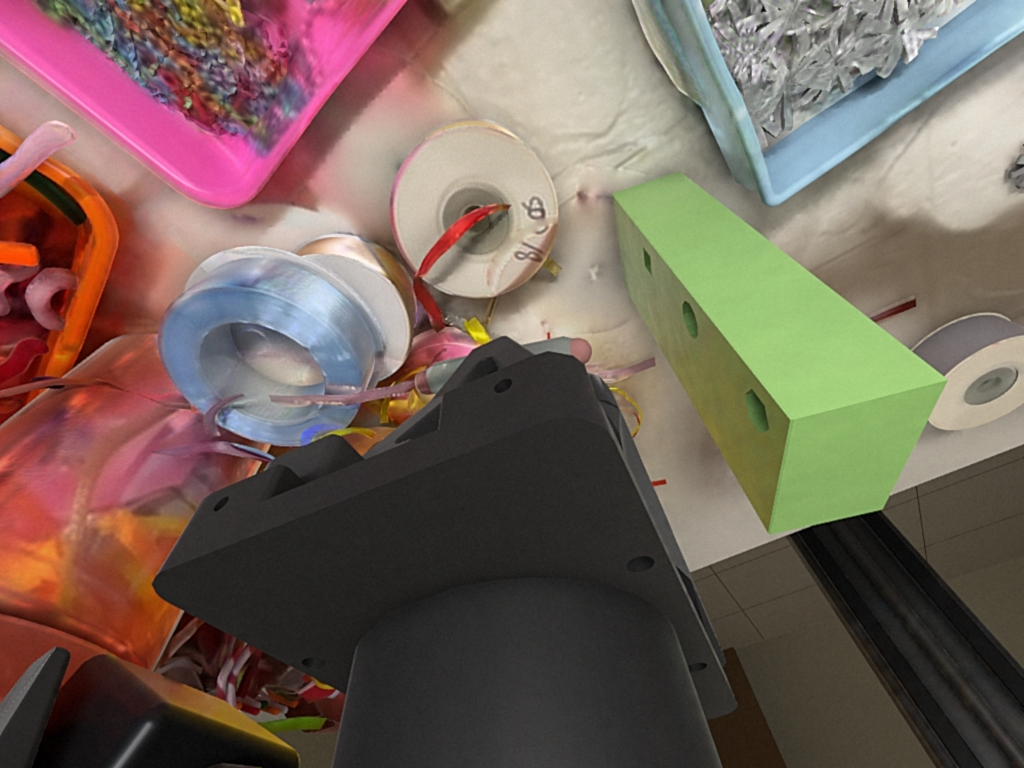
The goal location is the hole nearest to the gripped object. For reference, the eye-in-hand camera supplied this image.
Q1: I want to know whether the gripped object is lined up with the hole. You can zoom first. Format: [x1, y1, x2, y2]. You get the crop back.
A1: [500, 180, 730, 410]
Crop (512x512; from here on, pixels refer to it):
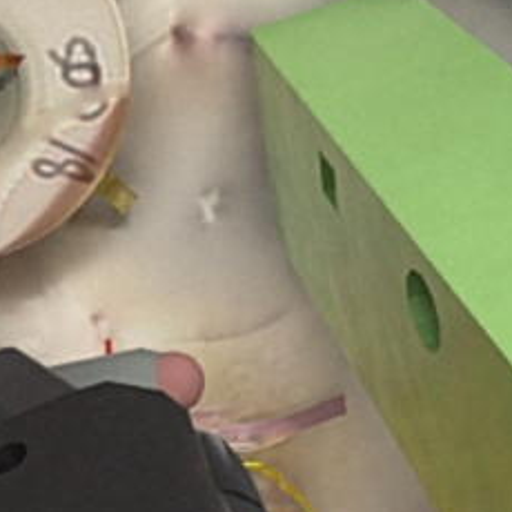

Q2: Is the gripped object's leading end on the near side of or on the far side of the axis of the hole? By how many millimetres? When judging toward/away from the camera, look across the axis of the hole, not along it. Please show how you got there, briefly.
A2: Leading end at (202, 376), hole at (422, 311)
Gap along the axis ≈ 32.8 mm
Pushed straight in, it lands at (431, 310)
Its miss has a component of 8.5 px to the near side
Scale that way ≈ 2.2 px/mm
Offset = 8.5 / 2.2 = 3.9 mm
Final answer: 3.9 mm to the near side

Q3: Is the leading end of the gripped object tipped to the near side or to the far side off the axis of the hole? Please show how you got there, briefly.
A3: If it were straight, the gripped object would be seen about 86° from end-on
It's seen about 107° from end-on
Its tail end leans 107 - 86 = 21° to the far side, so its leading end points to the near side
Final answer: near side

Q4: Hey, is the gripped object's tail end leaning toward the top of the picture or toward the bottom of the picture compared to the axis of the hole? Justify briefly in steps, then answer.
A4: Leading end at (202, 376)
10 mm back along its center line: (137, 389)
If it were straight, that would be at (134, 396)
The difference has a component of 5.8 px toward the top of the picture
At about 6.83 px/mm, that's 5.8 / 6.83 = 0.8 mm
Its tail end leans asin(0.8 / 10) = 5° that way, so its leading end points toward the bottom of the picture
Final answer: up
